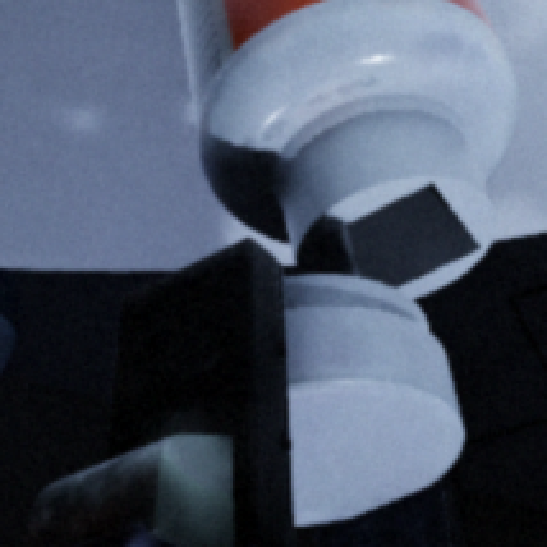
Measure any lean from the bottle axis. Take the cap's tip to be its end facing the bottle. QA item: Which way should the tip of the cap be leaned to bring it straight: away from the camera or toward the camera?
The tip should be leaned 2° toward the camera.
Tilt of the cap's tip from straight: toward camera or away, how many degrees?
Away, 2°
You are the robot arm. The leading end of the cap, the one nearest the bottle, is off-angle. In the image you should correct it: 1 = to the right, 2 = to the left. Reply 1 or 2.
2
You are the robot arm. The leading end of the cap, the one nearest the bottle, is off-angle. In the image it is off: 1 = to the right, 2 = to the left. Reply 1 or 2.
1
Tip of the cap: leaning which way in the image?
Right
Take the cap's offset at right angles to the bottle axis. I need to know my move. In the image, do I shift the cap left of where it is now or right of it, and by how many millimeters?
Right of it, 17.6 mm
